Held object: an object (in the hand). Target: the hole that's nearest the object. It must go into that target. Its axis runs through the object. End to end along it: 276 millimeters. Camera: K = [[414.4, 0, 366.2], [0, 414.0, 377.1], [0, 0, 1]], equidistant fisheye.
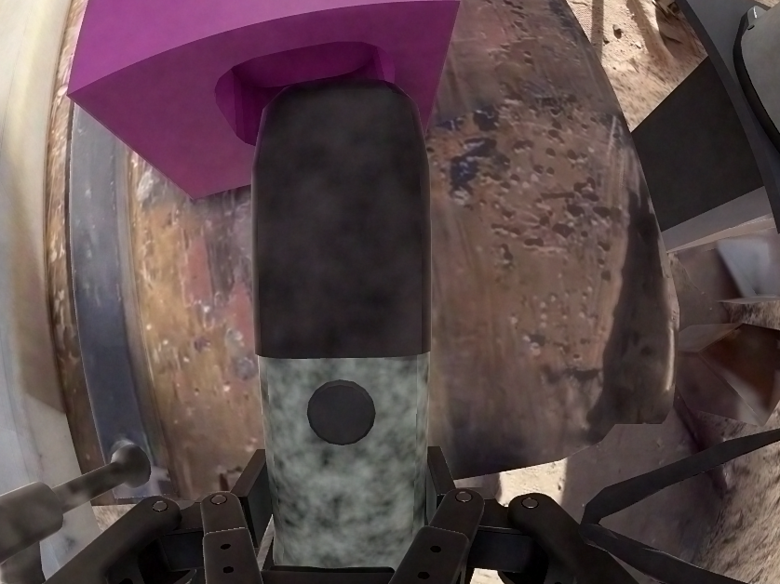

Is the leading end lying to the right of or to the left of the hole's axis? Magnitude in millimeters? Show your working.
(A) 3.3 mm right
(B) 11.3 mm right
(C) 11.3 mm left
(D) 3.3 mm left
Leading end at (341, 105), hole at (308, 101)
Gap along the axis ≈ 6.0 mm
Pushed straight in, it lands at (339, 93)
Its miss has a component of 31.6 px to the right
Scale that way ≈ 2.79 px/mm
Offset = 31.6 / 2.79 = 11.3 mm
So: B
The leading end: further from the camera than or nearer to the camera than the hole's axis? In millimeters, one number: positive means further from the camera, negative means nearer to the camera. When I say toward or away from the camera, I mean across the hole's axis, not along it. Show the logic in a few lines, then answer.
Leading end at (341, 105), hole at (308, 101)
Gap along the axis ≈ 6.0 mm
Pushed straight in, it lands at (339, 93)
Its miss has a component of 3.4 px nearer to the camera
Scale that way ≈ 1.51 px/mm
Offset = 3.4 / 1.51 = 2.3 mm
So: -2.3
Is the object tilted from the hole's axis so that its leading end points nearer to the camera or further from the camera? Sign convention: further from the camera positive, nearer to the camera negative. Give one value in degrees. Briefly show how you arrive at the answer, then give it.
If it were straight, the object would be seen about 56° from end-on
It's seen about 65° from end-on
Its tail end leans 65 - 56 = 9° further from the camera, so its leading end points nearer to the camera
So: -9
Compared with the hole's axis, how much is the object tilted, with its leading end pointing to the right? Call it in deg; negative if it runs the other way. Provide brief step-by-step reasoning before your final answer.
Leading end at (341, 105)
50 mm back along its center line: (342, 239)
If it were straight, that would be at (364, 232)
The difference has a component of 22.4 px to the left
At about 3.04 px/mm, that's 22.4 / 3.04 = 7.4 mm
Its tail end leans asin(7.4 / 50) = 9° that way, so its leading end points to the right
So: 9
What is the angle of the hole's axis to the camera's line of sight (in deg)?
54
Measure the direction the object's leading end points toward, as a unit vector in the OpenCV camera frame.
[-0.01, -0.98, -0.22]
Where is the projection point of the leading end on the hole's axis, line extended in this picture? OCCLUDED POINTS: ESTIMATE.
(310, 114)
